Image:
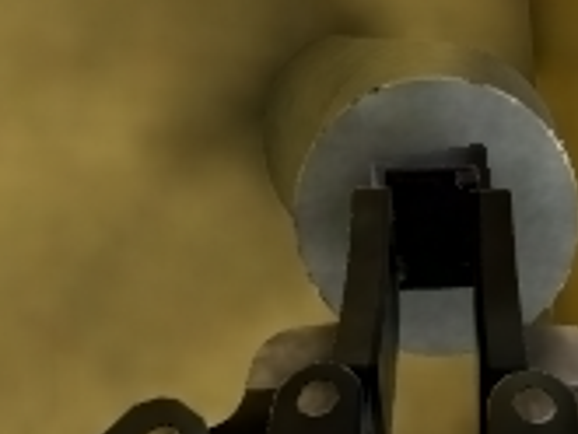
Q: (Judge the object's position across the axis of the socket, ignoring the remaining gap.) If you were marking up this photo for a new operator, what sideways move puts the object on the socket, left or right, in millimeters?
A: Right, 1.1 mm

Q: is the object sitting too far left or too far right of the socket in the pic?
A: too far left

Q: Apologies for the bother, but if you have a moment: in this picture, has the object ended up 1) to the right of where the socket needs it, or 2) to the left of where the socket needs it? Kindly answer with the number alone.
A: 2

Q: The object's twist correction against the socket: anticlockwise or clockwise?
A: The twist correction is anticlockwise.

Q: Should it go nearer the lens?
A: No

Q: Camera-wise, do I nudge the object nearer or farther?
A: farther

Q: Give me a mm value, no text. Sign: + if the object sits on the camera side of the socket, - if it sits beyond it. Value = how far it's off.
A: 1.5
